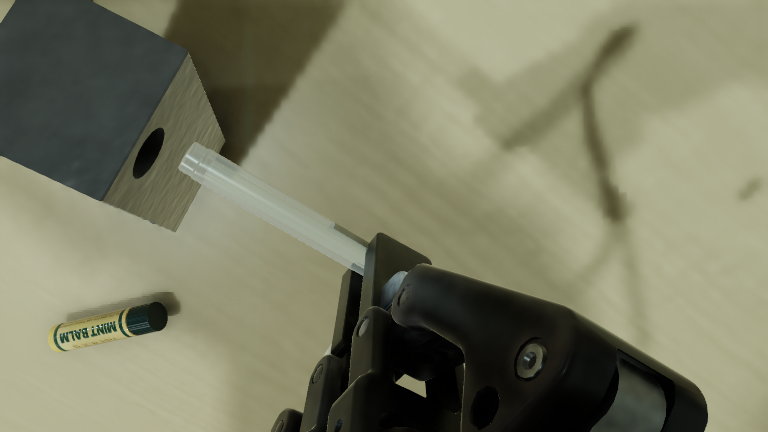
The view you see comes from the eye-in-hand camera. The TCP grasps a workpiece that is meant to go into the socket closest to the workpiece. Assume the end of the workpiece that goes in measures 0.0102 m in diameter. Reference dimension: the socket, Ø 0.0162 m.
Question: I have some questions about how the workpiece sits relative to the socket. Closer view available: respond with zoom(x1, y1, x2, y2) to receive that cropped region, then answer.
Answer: zoom(80, 40, 310, 270)
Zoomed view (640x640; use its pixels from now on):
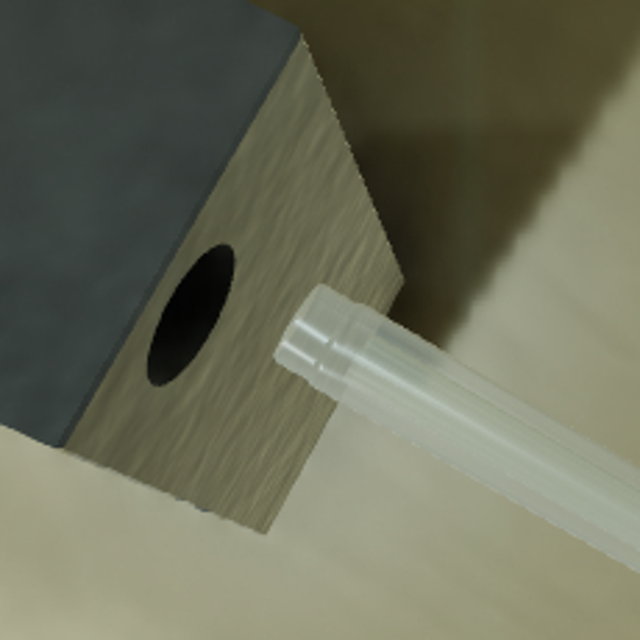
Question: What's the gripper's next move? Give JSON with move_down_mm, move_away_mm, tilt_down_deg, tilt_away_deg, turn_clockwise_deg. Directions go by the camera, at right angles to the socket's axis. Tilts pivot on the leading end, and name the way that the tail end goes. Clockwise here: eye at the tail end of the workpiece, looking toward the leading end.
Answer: {"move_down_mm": 4.2, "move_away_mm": -2.6, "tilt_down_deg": -5, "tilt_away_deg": -9, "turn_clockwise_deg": 0}
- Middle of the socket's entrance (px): [192, 315]
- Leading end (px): [296, 321]
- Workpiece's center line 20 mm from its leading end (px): [466, 419]
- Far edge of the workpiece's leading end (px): [301, 323]
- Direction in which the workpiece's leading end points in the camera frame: [-0.82, -0.50, -0.26]
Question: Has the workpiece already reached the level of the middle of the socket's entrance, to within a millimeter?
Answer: No
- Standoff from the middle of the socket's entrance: 8.7 mm
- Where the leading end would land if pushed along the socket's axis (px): [218, 283]
